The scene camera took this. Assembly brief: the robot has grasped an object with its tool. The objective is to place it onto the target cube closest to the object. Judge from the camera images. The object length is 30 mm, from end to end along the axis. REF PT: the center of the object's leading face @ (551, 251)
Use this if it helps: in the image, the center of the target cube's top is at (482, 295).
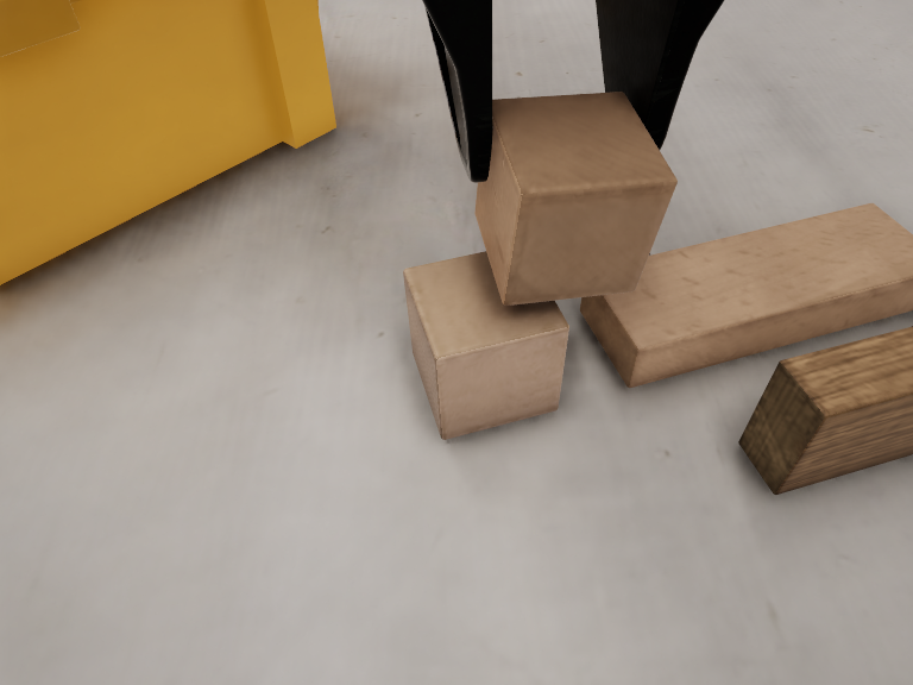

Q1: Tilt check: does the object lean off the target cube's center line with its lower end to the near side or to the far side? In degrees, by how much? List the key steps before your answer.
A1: Lower end at (551, 251)
30 mm back along its center line: (577, 137)
If it were straight, that would be at (563, 130)
The difference has a component of 5.6 px to the near side
At about 2.76 px/mm, that's 5.6 / 2.76 = 2.0 mm
Its rear end leans asin(2.0 / 30) = 4° that way, so its lower end points to the far side
Final answer: far side, 4 deg
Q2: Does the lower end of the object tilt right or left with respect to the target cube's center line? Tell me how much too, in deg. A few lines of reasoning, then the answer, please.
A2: Lower end at (551, 251)
30 mm back along its center line: (577, 137)
If it were straight, that would be at (563, 130)
The difference has a component of 14.3 px right
At about 5.28 px/mm, that's 14.3 / 5.28 = 2.7 mm
Its rear end leans asin(2.7 / 30) = 5° that way, so its lower end points left
Final answer: left, 5 deg
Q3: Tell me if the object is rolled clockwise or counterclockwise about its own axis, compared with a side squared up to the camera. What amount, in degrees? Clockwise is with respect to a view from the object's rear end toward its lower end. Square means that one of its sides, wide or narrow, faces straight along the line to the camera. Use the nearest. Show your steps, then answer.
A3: Across its lower end, its midline runs from (487, 258) to (613, 245)
Square to the camera, that would run from (487, 238) to (616, 265)
So it's rolled about 25° counterclockwise
Final answer: counterclockwise, 25 deg
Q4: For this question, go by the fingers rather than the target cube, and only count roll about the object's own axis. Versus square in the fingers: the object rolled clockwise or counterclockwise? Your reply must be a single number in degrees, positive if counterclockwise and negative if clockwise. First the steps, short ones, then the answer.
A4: Across its lower end, its midline runs from (487, 258) to (613, 245)
Square in the fingers, that would run from (487, 259) to (612, 244)
So it's rolled about 1° clockwise
Final answer: -1
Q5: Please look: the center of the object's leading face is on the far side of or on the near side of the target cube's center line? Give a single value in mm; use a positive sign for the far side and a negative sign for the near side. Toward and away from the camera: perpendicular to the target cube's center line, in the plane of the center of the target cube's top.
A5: +10.3
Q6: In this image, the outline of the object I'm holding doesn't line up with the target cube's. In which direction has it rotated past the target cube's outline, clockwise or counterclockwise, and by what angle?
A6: Clockwise, 5°.
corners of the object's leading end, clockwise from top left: (473, 213), (593, 203), (636, 293), (502, 308)
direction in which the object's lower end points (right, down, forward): [-0.05, 0.61, 0.79]
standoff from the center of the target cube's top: 4.7 mm
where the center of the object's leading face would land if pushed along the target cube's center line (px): (549, 267)
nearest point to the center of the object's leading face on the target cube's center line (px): (482, 279)
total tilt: 6 deg
